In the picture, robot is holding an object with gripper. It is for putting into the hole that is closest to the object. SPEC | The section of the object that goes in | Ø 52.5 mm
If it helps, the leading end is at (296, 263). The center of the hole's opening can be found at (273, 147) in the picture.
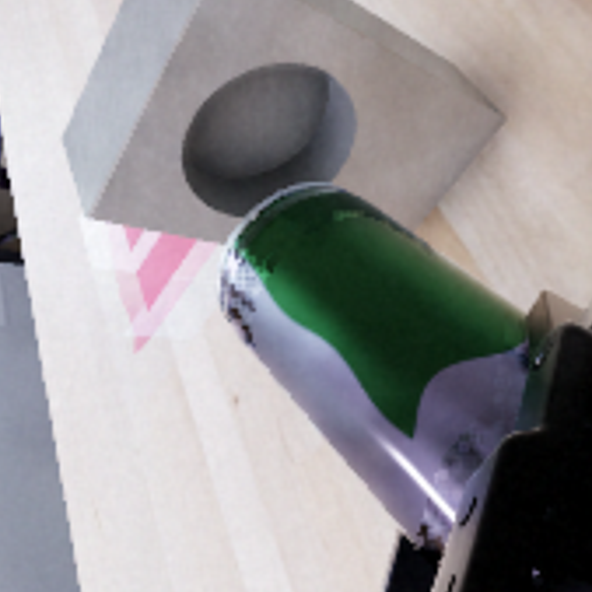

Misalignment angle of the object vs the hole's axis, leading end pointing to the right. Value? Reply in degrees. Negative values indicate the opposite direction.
-14

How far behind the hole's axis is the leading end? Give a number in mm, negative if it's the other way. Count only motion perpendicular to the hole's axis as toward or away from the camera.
+9.0

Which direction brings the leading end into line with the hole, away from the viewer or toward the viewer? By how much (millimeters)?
toward, 9.0 mm

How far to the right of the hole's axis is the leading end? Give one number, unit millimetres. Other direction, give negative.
-11.3

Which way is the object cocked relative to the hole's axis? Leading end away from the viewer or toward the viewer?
away

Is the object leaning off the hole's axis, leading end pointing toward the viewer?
no
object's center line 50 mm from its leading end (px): (408, 364)
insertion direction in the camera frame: [-0.45, -0.71, 0.54]
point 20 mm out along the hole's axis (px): (298, 188)
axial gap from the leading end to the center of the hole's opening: 36.5 mm
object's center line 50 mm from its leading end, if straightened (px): (375, 404)
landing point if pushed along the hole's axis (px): (253, 184)
